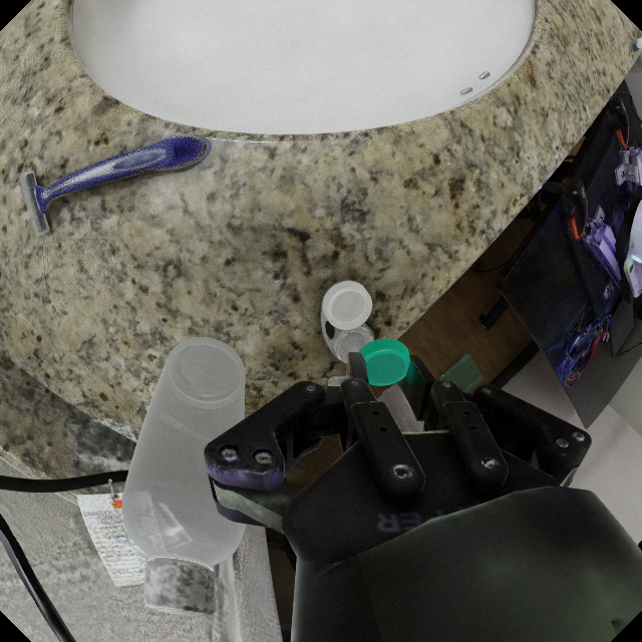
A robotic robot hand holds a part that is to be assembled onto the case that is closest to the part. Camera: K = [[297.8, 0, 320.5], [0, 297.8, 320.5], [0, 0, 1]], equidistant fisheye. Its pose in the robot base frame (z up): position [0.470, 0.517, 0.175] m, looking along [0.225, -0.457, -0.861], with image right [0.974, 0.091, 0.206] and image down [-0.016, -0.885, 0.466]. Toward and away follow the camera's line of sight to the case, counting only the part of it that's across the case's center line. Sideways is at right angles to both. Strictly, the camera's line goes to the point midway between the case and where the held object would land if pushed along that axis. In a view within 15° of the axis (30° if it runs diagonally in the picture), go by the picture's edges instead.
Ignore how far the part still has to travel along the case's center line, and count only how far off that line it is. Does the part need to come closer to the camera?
No.

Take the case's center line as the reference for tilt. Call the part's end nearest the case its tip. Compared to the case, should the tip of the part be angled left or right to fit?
Left.

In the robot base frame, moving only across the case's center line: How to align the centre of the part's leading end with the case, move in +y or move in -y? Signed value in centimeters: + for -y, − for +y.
1.41

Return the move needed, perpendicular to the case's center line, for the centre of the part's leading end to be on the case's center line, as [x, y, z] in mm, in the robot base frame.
[-3.5, -14.1, 0.0]

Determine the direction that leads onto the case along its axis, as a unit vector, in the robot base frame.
[0.00, 0.00, -1.00]

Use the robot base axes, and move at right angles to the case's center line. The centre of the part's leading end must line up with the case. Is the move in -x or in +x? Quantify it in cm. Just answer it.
-x, 0.35 cm

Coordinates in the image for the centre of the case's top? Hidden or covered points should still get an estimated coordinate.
(355, 347)

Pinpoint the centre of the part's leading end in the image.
(382, 358)

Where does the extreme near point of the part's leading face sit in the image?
(372, 340)

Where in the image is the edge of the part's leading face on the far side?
(391, 374)

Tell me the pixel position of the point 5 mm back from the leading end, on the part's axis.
(383, 364)

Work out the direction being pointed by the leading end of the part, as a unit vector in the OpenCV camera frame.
[0.04, -0.62, 0.79]

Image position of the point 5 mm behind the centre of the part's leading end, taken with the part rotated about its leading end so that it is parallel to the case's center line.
(385, 363)

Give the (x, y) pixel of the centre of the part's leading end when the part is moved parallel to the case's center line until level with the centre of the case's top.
(363, 329)

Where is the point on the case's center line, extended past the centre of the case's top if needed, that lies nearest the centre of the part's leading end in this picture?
(372, 378)
